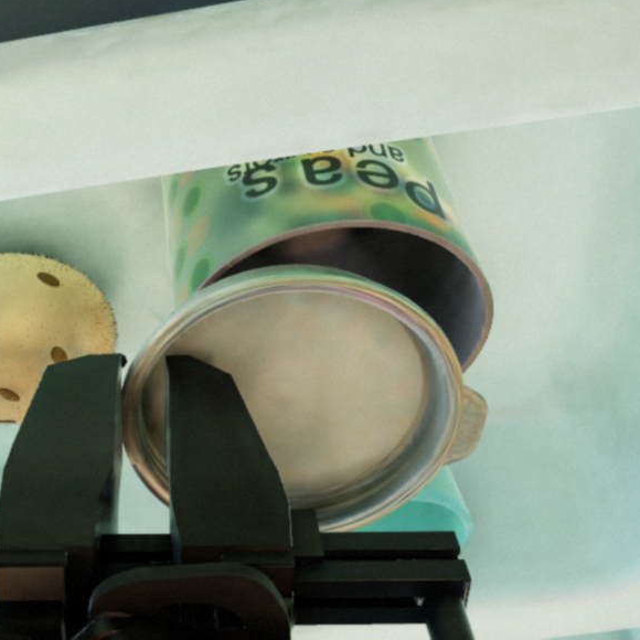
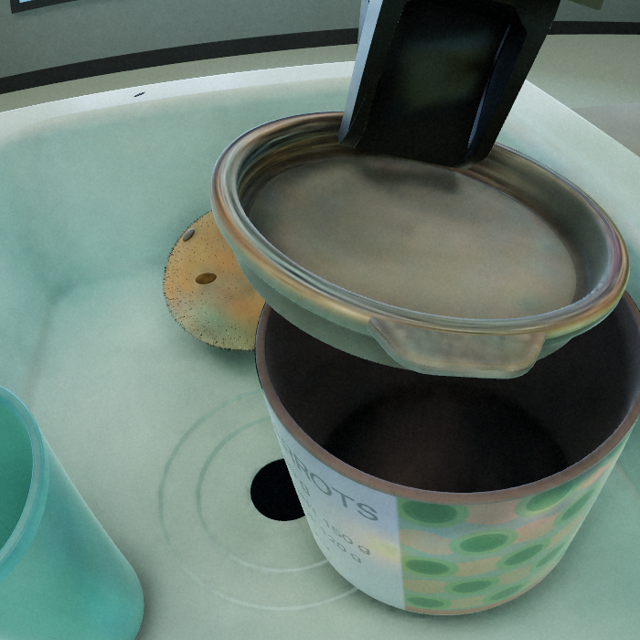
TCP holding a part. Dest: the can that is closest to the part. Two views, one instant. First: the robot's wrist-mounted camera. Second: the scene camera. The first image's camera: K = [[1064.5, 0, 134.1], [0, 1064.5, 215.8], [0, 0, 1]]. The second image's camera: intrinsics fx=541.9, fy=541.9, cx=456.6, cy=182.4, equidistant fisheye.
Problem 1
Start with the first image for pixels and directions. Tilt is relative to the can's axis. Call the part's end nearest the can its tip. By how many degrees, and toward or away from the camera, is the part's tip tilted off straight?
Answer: 12 degrees, away from the camera.
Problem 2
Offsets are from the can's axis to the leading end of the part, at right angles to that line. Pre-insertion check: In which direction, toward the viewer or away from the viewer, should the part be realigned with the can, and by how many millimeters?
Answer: Toward the viewer, 2 mm
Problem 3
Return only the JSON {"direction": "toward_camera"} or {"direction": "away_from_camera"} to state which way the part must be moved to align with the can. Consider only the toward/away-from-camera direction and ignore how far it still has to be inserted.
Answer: {"direction": "toward_camera"}
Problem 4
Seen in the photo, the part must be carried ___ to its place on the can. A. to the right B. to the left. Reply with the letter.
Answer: A
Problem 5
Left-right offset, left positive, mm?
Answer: 11 mm
